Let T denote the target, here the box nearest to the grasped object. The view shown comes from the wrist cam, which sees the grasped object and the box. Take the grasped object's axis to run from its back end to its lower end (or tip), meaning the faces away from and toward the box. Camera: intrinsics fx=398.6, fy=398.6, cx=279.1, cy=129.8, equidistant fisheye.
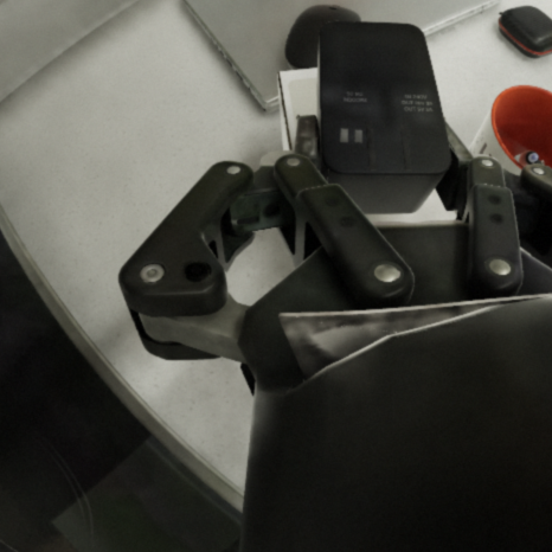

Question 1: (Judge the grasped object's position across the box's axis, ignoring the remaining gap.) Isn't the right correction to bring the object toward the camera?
No
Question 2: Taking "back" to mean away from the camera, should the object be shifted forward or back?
back
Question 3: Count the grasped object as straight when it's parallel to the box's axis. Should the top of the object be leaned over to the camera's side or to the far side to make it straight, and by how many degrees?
To the far side, 5.1 degrees.
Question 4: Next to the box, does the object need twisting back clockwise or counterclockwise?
counterclockwise
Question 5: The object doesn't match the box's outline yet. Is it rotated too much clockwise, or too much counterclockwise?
It's rotated too much clockwise.
